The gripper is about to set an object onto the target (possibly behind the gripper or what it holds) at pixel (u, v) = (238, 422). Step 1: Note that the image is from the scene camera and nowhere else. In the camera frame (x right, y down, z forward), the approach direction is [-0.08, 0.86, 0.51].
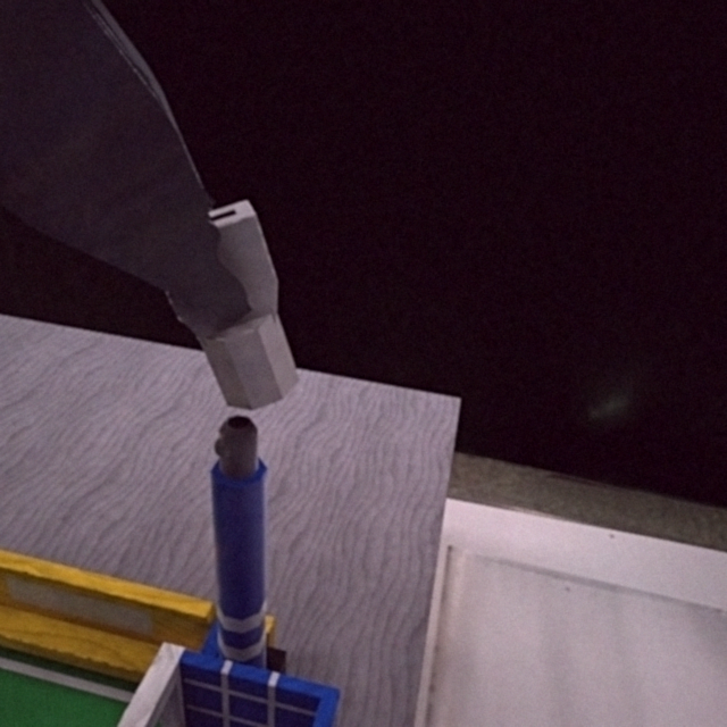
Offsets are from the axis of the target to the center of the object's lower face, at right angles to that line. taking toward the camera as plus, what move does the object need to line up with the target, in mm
+1.1 mm
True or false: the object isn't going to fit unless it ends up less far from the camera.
True
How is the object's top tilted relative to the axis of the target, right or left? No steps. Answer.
Left
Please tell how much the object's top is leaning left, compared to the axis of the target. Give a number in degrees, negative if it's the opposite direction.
17.3
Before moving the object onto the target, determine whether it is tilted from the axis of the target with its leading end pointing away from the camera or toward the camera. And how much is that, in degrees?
2.2 deg away
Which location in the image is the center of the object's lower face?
[261, 385]
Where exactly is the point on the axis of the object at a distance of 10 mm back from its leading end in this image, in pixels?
[246, 348]
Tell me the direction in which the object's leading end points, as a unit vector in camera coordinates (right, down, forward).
[0.21, 0.80, 0.57]
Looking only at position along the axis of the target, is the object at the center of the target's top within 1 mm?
No
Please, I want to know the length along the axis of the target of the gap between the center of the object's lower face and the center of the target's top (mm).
8.8
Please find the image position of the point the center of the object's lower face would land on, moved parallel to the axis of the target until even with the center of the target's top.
[261, 419]
